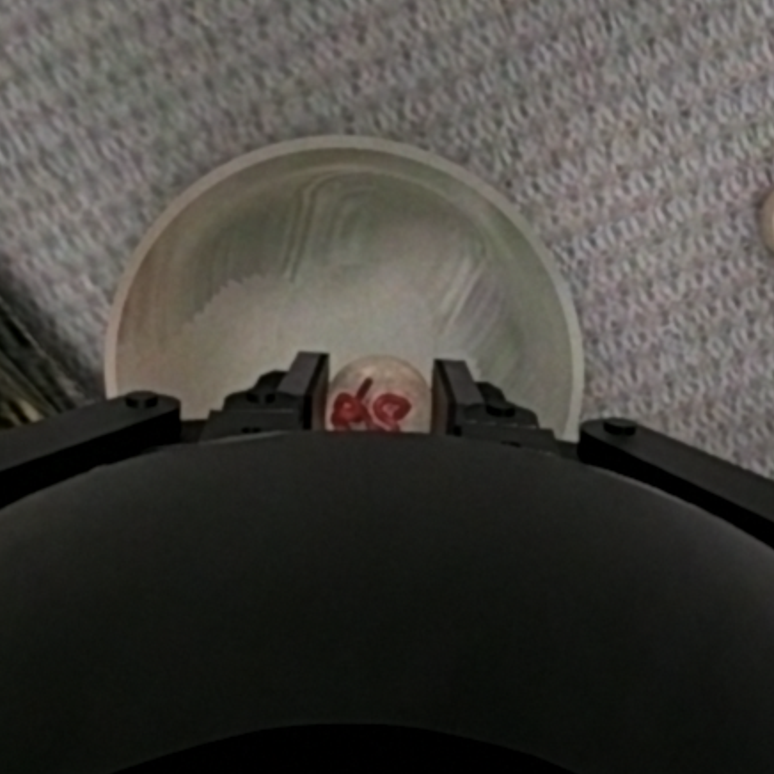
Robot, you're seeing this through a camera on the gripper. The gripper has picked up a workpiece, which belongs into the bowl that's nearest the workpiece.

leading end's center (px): [378, 401]
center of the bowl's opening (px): [342, 387]
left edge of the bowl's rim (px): [116, 351]
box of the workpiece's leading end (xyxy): [327, 352, 430, 448]
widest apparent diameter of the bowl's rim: 456 px
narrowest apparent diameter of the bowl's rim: 436 px
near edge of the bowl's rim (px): [378, 151]
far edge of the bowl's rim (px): [311, 586]
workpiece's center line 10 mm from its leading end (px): [378, 417]
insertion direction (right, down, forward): [0.03, -0.29, 0.96]
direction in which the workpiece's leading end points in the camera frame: [0.02, -0.35, 0.94]
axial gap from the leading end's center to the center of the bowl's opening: 15.7 mm
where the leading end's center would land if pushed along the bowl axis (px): [380, 383]
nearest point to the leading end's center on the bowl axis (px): [337, 406]

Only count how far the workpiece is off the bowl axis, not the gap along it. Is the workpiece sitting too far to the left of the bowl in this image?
No

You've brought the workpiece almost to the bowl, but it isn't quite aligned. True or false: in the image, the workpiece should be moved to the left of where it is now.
True

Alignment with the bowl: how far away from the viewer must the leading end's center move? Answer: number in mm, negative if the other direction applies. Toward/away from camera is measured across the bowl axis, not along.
2.7

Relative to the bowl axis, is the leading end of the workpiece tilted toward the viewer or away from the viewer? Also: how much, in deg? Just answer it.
toward, 4°

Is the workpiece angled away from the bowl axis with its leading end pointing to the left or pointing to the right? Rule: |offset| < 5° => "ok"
ok
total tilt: 4°
